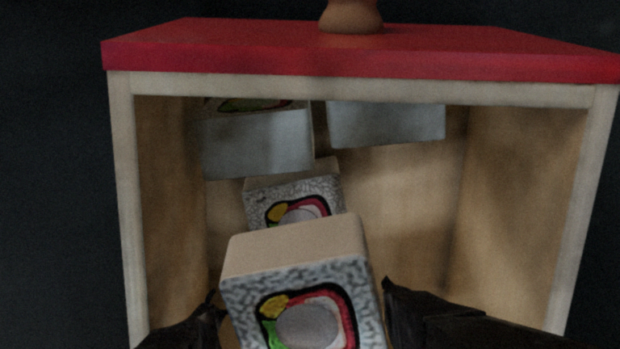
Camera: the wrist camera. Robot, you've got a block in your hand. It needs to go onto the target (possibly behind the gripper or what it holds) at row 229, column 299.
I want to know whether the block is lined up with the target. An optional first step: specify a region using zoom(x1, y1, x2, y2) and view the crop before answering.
zoom(150, 19, 480, 349)
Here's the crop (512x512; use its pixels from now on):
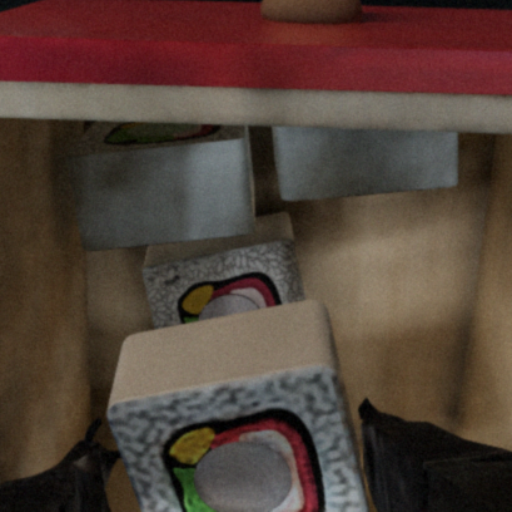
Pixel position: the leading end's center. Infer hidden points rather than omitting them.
[244, 395]
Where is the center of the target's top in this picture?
[231, 326]
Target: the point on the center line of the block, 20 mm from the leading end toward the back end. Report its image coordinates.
[244, 471]
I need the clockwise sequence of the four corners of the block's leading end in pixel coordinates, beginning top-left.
[118, 332], [324, 291], [359, 452], [173, 485]
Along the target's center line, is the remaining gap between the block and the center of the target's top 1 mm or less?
no
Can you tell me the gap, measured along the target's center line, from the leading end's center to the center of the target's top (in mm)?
43.1 mm
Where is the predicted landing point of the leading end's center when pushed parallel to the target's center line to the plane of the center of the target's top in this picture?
[242, 301]
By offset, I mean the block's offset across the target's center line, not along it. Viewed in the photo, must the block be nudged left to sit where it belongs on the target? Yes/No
Yes
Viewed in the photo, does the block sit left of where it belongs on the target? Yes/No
No
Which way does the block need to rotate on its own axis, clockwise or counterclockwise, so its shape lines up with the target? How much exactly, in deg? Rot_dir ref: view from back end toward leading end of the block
clockwise, 1°
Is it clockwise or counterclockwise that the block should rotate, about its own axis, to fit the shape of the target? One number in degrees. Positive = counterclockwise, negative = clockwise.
-1
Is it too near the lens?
Yes
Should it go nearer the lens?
No
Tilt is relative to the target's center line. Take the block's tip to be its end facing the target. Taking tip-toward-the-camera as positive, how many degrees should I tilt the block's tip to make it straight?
-8 degrees
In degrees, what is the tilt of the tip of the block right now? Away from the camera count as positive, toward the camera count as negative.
-8°
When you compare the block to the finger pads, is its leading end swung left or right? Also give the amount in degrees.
right, 4°
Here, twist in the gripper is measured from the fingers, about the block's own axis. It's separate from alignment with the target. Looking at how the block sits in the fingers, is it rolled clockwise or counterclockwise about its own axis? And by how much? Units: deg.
counterclockwise, 10°
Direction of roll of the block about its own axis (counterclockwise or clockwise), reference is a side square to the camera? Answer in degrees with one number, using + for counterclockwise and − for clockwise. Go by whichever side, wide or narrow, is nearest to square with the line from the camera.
+13
